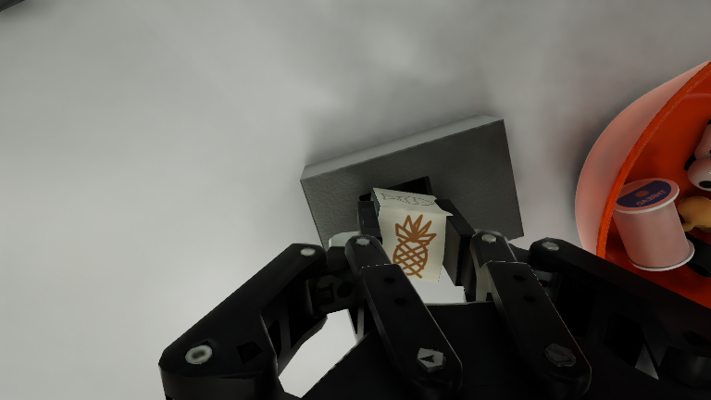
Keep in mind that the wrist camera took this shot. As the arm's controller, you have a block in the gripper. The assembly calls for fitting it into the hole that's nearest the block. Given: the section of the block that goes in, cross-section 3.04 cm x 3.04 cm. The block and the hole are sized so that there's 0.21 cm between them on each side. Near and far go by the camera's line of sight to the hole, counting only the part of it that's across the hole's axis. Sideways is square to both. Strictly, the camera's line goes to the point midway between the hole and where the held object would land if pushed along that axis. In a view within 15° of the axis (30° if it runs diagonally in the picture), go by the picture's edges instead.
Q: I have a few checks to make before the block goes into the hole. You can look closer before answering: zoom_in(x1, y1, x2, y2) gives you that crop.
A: zoom_in(300, 130, 470, 300)
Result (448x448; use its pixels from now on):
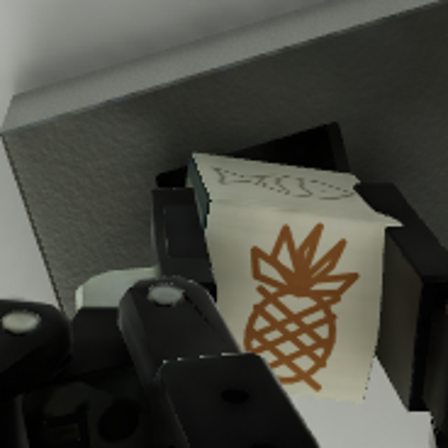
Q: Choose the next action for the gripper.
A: Twist the block 25 degrees counterclockwise, as seen from its rear end. Shift the block 2.4 mm right. Then guide it straight in.
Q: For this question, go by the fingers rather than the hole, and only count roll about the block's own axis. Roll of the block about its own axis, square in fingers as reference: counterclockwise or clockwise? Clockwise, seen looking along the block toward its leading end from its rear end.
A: clockwise
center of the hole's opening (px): [269, 235]
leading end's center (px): [257, 242]
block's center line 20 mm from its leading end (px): [277, 280]
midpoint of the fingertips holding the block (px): [268, 235]
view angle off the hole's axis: 21 degrees
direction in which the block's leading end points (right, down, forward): [-0.06, -0.26, 0.96]
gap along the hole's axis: 1.1 mm
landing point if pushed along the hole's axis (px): [256, 240]
